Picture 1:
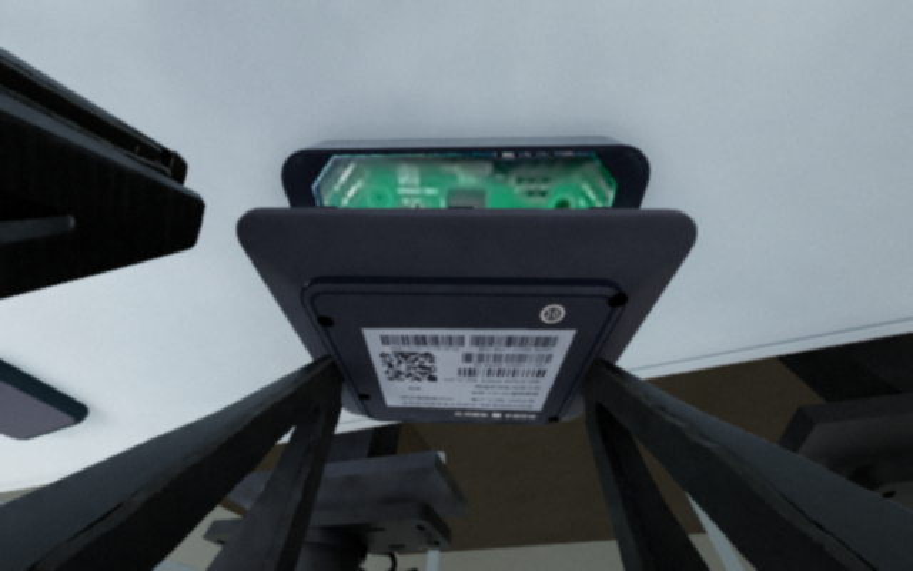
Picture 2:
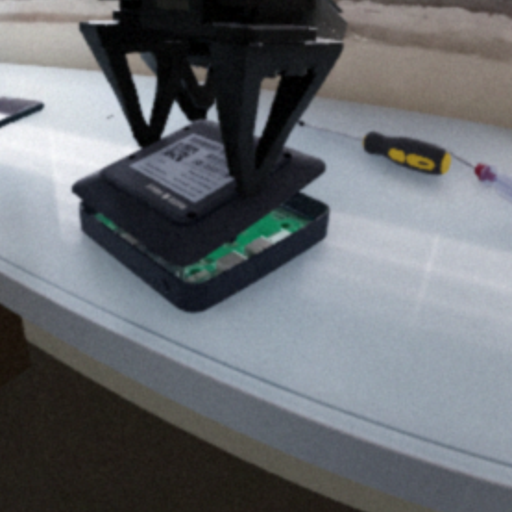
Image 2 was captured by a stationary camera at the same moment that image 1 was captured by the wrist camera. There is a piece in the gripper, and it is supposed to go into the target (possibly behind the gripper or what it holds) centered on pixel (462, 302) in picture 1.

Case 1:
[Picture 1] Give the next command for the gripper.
Tilt the piece's tail end 9 degrees closer to the camera, pivoting on its leading end. Shift the piece 5.2 mm closer to the camera. Then slide it straight in.
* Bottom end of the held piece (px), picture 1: (461,342)
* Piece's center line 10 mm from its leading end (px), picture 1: (461,368)
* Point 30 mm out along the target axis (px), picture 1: (461,363)
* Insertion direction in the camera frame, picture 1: [0.03, -0.57, 0.82]
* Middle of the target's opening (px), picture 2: (203,206)
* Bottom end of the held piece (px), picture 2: (195,182)
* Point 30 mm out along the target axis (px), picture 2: (203,157)
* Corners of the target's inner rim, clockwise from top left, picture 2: (74,202), (208,154), (334,207), (192,288)
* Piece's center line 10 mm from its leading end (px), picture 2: (193,167)
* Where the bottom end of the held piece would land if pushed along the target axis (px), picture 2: (195,209)
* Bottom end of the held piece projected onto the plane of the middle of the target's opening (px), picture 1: (462,313)
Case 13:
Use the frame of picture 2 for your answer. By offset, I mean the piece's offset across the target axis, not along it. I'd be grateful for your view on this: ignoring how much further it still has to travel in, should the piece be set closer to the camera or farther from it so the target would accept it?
farther
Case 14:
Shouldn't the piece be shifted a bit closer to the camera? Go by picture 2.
No
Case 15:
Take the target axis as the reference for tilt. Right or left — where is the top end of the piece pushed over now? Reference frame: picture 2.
It is pushed over to the left.
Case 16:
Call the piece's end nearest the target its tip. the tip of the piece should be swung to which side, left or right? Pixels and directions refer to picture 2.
left
